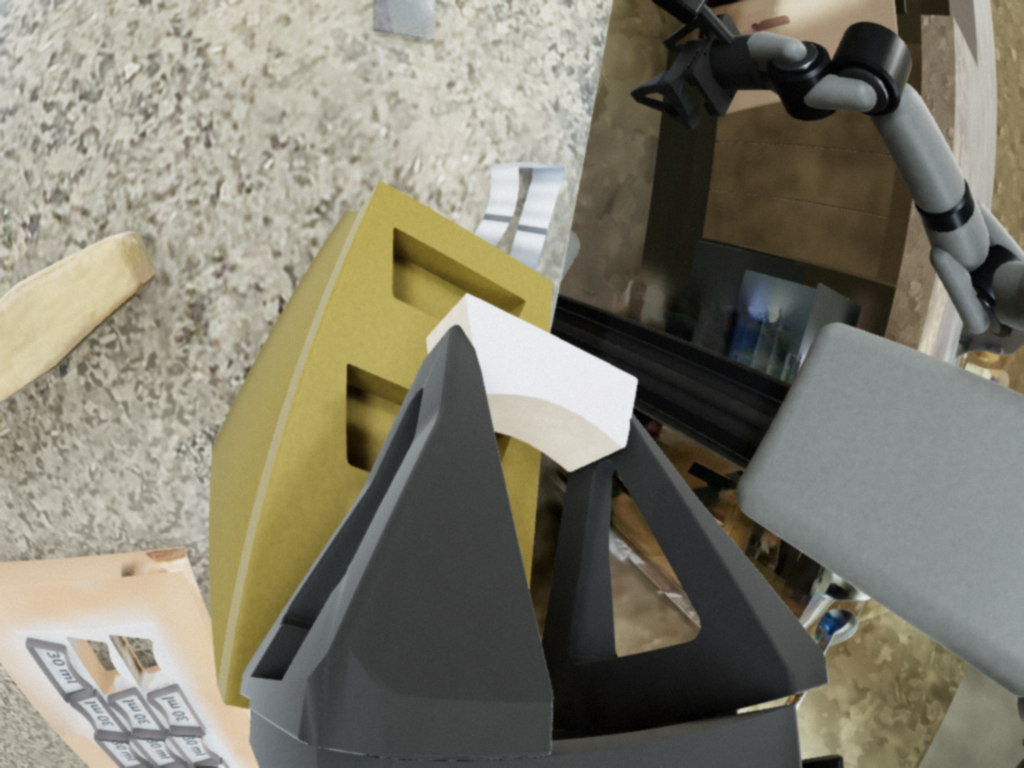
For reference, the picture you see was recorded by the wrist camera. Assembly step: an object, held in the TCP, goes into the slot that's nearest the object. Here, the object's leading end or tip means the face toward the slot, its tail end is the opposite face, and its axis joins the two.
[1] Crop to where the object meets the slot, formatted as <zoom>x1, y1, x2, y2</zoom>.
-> <zoom>250, 290, 670, 710</zoom>
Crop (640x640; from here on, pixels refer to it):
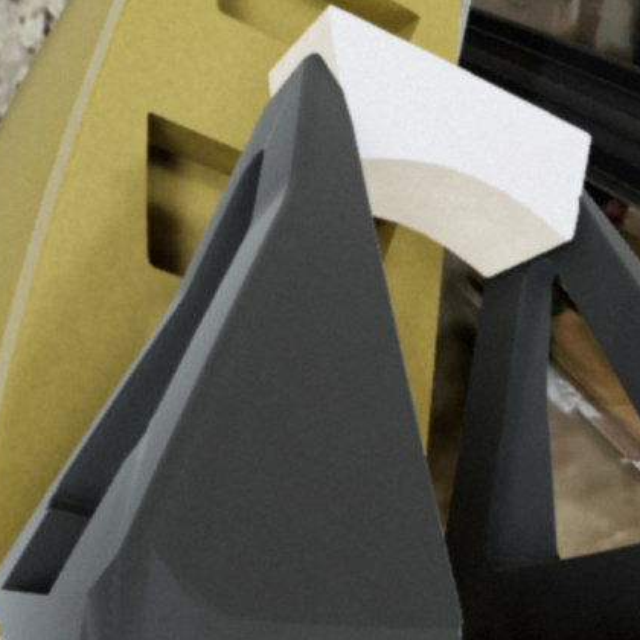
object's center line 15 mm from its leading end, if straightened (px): [465, 153]

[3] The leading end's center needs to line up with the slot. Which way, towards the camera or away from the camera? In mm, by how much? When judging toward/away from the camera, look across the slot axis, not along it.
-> towards, 8.8 mm
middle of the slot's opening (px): [270, 233]

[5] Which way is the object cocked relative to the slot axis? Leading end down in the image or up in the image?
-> down

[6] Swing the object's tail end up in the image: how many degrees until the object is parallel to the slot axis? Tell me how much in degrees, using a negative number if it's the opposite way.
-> -5
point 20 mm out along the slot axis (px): [334, 199]
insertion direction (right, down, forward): [-0.61, 0.34, 0.71]
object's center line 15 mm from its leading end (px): [460, 144]
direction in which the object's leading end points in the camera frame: [-0.56, 0.42, 0.71]
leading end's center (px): [399, 185]
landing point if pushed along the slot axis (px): [314, 227]
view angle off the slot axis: 32°
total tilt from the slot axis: 5°
